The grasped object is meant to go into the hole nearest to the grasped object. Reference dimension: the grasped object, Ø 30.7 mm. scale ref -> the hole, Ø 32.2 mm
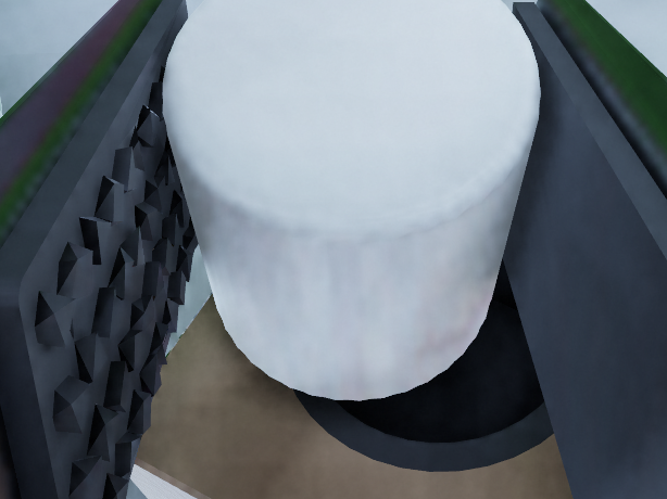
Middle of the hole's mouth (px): [437, 313]
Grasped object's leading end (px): [352, 269]
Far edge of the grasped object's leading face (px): [335, 157]
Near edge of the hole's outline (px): [466, 440]
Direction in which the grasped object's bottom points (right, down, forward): [0.04, 0.55, 0.84]
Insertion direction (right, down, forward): [0.17, 0.64, 0.75]
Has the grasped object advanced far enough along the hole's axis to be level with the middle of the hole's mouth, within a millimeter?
No
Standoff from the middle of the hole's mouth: 11.1 mm
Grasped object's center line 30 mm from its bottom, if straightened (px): [301, 69]
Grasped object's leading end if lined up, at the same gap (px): [430, 260]
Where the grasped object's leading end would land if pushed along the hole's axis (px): [365, 321]
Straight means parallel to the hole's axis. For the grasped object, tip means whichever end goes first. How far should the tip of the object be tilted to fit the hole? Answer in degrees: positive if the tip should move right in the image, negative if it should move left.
+7°
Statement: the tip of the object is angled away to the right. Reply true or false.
false
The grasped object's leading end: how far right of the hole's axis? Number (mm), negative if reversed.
-8.7
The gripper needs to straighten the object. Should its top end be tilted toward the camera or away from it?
away
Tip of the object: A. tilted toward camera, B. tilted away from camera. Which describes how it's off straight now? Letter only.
B
